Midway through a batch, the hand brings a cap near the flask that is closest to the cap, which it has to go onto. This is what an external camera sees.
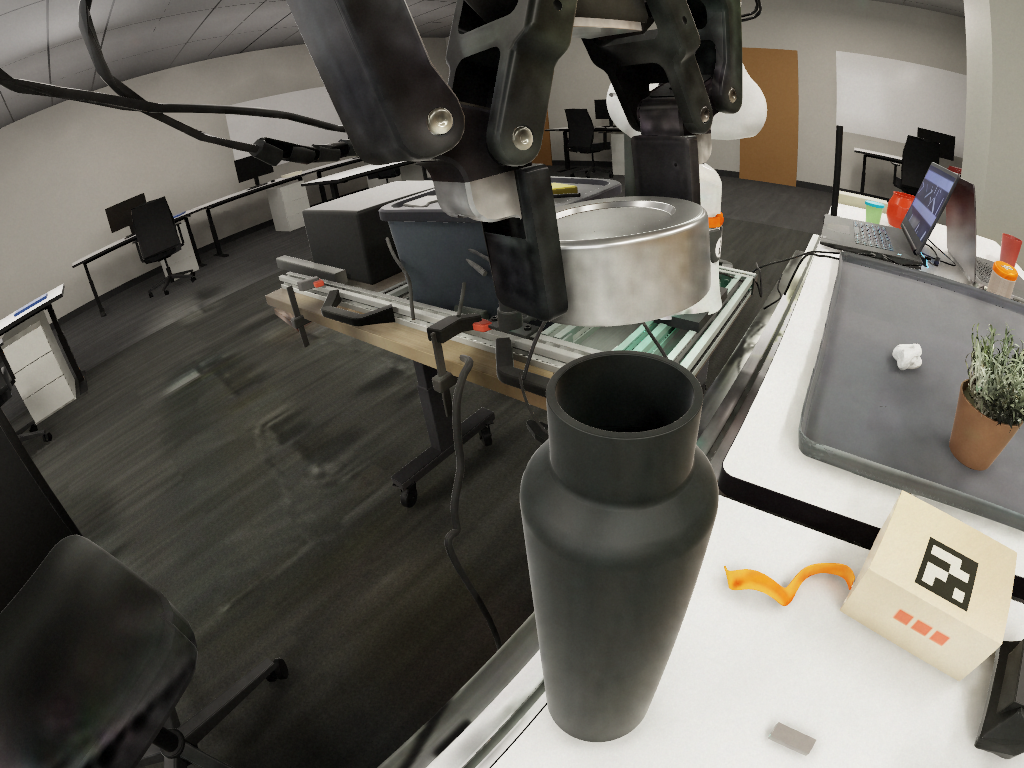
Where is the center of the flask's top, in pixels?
(624, 388)

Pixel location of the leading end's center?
(615, 286)

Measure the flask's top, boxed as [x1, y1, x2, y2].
[545, 349, 703, 438]

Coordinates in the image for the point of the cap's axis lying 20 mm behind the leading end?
(607, 220)

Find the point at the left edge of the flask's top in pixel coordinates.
(545, 386)

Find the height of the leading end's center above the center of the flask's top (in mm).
28.8 mm

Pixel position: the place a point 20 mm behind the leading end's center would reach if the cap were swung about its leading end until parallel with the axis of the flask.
(613, 220)

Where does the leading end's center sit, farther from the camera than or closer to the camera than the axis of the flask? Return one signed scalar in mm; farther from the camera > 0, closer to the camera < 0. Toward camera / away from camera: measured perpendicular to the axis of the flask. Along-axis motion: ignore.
10.6

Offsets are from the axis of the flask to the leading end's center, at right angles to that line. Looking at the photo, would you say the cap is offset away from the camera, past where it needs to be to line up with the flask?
Yes

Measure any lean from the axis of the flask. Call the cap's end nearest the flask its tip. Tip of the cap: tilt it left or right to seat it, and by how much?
Left by 5°
